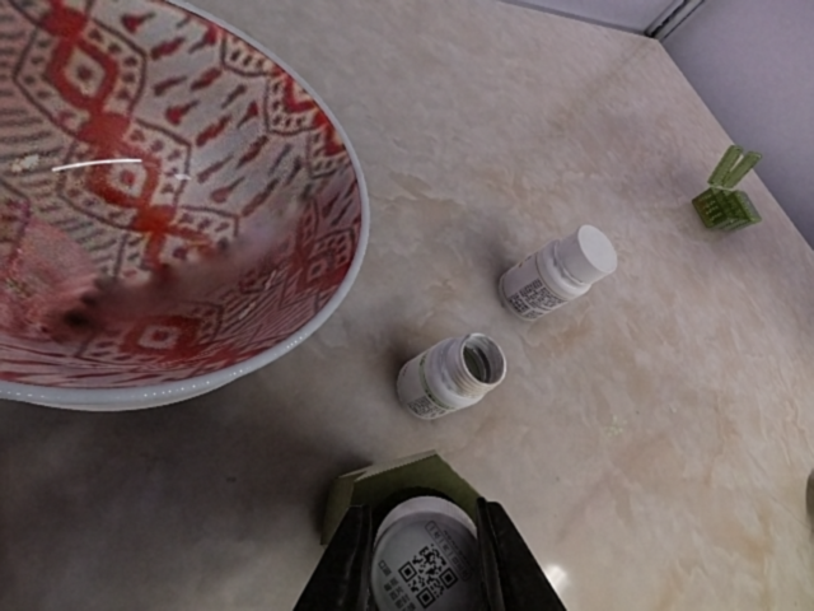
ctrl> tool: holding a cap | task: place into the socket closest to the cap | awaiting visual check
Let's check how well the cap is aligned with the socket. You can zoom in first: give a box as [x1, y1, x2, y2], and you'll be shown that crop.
[300, 371, 540, 611]
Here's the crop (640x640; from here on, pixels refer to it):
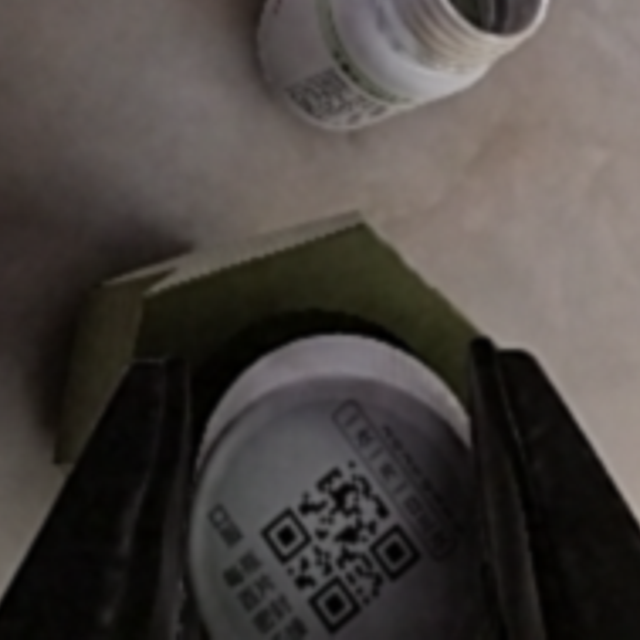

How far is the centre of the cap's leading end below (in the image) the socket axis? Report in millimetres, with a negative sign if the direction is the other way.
0.2
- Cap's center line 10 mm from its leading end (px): [340, 537]

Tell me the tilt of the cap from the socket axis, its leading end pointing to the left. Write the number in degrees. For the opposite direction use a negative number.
-1

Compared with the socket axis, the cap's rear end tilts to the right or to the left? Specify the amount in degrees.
1 deg left

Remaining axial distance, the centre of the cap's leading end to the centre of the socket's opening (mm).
Hard to tell when looking along the axis: probably 0 to 11 mm. A side view would help.
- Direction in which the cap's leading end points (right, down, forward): [0.05, 0.21, 0.98]
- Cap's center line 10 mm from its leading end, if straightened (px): [342, 525]
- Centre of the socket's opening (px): [315, 476]
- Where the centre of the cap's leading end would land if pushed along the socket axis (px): [340, 479]

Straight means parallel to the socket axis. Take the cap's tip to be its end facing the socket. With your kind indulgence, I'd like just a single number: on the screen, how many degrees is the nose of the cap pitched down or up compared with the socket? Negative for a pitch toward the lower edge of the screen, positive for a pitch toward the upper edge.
+5°

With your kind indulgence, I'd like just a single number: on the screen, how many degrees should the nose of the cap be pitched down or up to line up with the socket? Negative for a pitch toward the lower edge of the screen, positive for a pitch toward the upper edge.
-5°
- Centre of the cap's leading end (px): [340, 490]
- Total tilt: 5 deg
